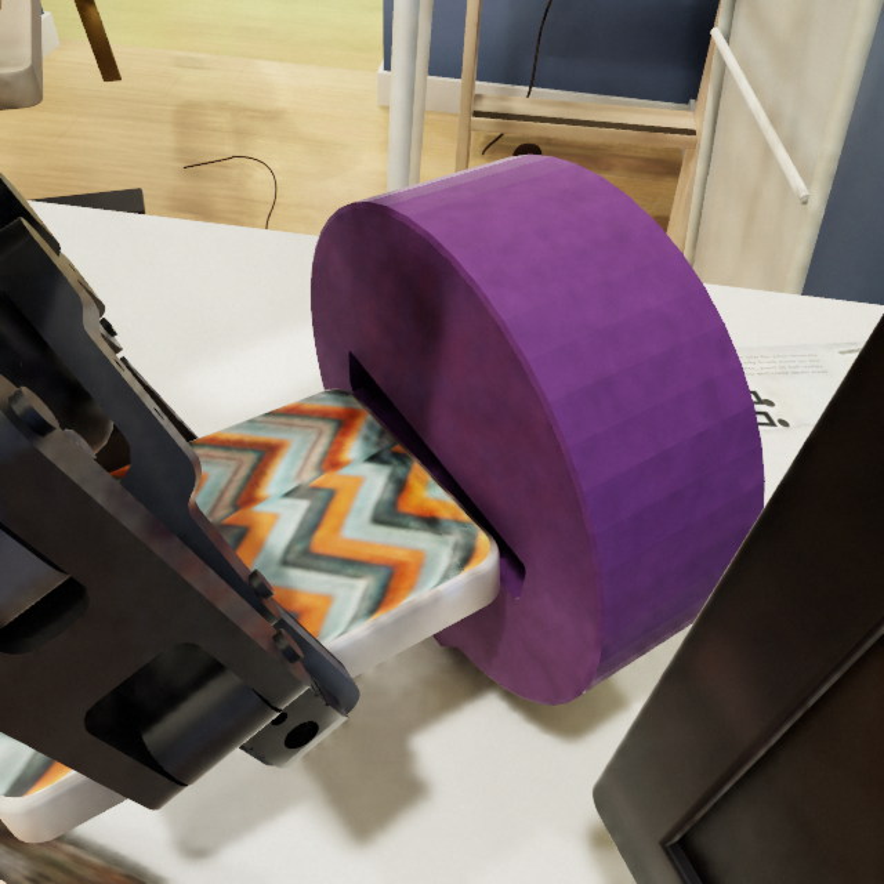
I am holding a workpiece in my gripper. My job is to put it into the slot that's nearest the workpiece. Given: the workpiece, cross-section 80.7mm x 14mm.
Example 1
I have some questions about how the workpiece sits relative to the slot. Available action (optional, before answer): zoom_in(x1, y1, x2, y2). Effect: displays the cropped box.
zoom_in(170, 250, 640, 720)
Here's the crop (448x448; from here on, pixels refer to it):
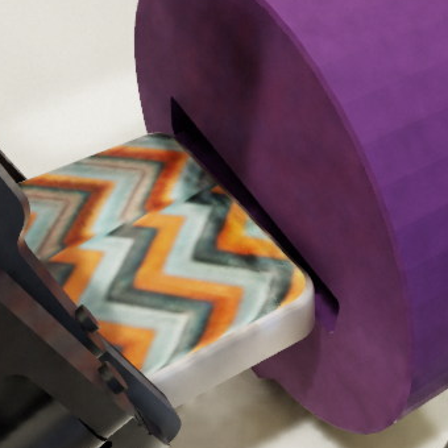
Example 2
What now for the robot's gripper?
Roll the workpiece 11 deg clockwise, as seen from its back end. Move the workpiece 2 mm toward the top of the picture and 1 mm nearer to the camera. Then slide it straight in.
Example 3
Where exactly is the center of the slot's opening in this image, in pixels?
(244, 205)
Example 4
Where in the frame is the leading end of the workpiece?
(237, 215)
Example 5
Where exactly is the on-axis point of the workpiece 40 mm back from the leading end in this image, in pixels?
(97, 278)
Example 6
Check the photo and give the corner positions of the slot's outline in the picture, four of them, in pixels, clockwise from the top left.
(170, 93), (340, 303), (332, 337), (172, 131)
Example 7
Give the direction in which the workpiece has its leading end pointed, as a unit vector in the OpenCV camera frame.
[0.85, -0.37, 0.38]
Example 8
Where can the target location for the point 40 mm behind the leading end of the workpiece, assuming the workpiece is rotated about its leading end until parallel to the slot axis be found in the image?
(97, 279)
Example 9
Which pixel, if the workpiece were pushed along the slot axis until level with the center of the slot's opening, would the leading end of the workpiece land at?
(245, 211)
